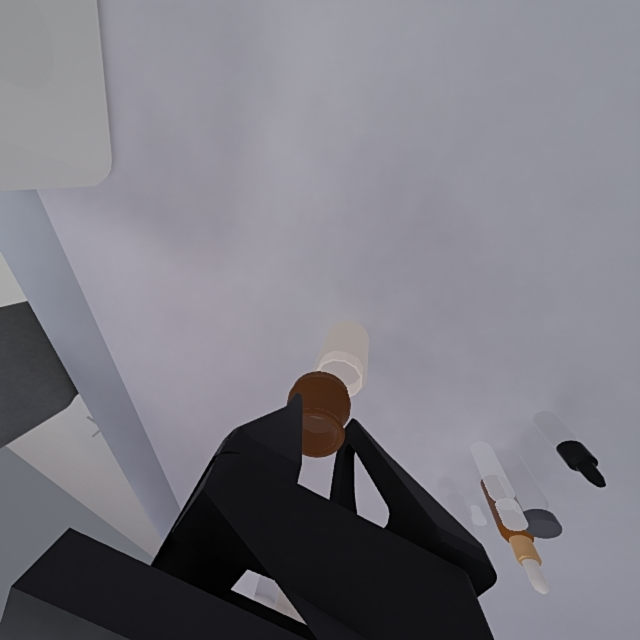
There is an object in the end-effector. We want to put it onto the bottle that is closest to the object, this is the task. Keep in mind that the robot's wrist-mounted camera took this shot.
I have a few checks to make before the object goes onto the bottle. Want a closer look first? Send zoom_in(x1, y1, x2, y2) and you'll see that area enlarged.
zoom_in(260, 340, 380, 460)
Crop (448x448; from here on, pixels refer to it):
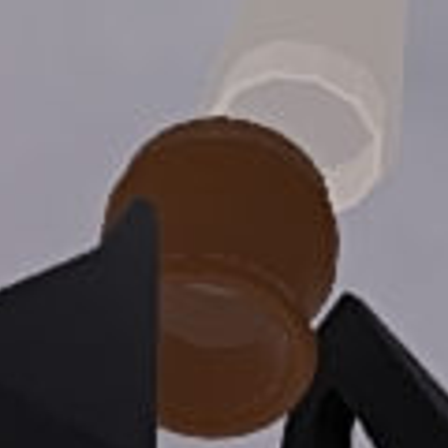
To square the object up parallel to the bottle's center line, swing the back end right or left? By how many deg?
Left, 6°
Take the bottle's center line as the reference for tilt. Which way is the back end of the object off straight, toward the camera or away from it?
Toward the camera, by 5°.
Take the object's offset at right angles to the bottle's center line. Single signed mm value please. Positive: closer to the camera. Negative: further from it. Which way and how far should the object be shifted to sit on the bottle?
3.7
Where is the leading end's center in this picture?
(224, 209)
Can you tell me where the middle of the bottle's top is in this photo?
(293, 147)
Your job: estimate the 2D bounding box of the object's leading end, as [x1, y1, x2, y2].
[120, 117, 330, 294]
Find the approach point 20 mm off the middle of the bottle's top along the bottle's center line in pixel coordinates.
(277, 216)
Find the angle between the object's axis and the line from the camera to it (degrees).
38°
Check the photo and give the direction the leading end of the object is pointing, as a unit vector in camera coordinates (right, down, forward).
[0.10, -0.33, 0.94]
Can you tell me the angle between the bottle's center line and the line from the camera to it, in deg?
38°
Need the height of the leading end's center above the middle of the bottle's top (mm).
18.1 mm
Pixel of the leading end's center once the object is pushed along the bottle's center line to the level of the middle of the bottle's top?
(243, 148)
